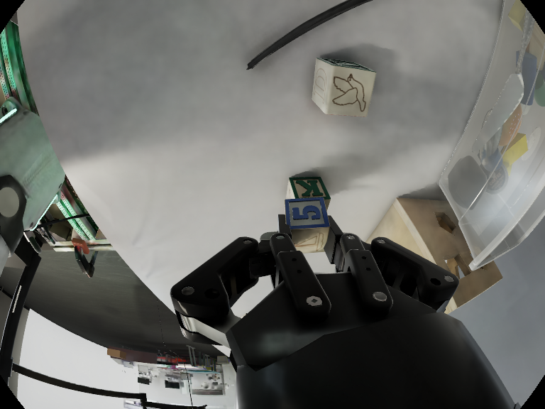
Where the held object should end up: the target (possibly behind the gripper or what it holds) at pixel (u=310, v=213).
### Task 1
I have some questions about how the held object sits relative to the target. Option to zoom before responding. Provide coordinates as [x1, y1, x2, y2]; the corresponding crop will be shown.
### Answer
[270, 180, 370, 280]
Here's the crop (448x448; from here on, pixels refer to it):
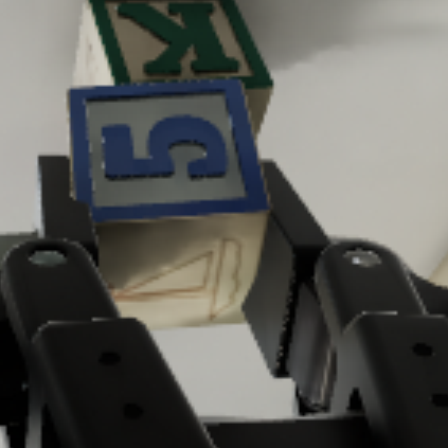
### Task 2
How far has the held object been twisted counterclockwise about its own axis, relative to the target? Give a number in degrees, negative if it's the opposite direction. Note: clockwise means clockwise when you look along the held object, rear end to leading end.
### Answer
+8
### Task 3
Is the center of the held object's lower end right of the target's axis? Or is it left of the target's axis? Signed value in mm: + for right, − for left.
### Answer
-5.1
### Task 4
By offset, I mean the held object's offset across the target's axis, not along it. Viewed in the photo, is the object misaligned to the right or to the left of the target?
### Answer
Left
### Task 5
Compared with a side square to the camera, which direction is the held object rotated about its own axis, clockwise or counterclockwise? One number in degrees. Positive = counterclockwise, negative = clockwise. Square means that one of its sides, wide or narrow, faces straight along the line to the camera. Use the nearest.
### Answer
-7
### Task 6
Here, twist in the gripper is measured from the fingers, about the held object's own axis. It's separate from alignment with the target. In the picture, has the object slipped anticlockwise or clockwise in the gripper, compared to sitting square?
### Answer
anticlockwise
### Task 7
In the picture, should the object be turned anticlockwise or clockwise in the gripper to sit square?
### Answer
clockwise
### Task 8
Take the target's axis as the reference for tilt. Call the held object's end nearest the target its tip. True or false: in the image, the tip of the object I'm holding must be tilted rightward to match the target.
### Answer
False
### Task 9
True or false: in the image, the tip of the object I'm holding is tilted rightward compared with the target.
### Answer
True
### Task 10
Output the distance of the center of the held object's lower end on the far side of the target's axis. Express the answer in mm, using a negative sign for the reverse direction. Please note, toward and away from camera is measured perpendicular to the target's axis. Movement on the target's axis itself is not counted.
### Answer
-7.5
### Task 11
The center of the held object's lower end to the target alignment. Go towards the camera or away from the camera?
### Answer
away
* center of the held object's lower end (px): (151, 143)
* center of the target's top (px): (183, 150)
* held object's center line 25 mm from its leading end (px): (166, 257)
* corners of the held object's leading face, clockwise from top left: (65, 85), (241, 76), (226, 194), (71, 203)
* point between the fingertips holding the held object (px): (152, 211)
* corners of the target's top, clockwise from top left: (117, 94), (277, 85), (239, 198), (95, 210)
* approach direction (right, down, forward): [-0.14, -0.70, 0.70]
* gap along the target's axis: 2.3 mm
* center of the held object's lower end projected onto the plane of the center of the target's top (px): (148, 134)
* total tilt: 8 degrees
